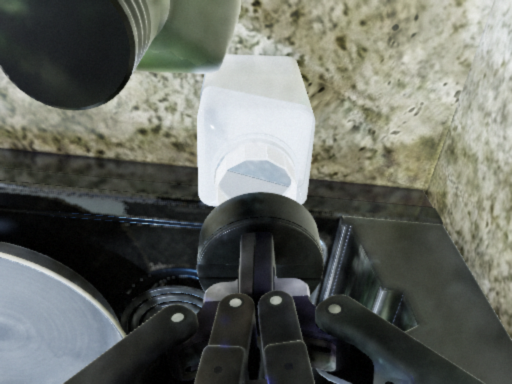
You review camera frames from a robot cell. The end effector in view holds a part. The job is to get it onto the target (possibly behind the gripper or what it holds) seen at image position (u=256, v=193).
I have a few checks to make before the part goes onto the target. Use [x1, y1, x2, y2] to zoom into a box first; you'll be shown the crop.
[110, 40, 370, 300]
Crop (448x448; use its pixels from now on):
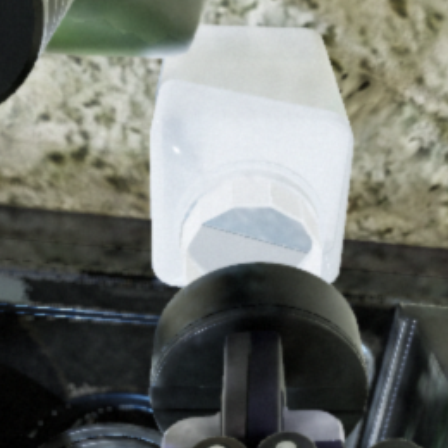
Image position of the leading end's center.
[256, 344]
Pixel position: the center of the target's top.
[251, 265]
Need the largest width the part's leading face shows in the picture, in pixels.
204
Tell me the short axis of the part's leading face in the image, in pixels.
155
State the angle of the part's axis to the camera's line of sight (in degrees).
41
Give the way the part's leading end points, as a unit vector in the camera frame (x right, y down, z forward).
[-0.04, -0.58, 0.82]
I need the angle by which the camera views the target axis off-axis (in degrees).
32
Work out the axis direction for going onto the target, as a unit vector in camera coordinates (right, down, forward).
[-0.03, -0.53, 0.85]
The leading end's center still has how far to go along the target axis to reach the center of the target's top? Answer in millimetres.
63.4 mm
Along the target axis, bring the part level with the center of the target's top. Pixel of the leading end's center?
[250, 228]
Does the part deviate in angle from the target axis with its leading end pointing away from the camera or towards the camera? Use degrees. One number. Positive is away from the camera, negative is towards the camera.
-4
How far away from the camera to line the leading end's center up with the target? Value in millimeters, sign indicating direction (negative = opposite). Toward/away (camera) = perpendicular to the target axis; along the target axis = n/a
+14.5
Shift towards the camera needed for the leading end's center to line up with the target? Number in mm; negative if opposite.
-14.5
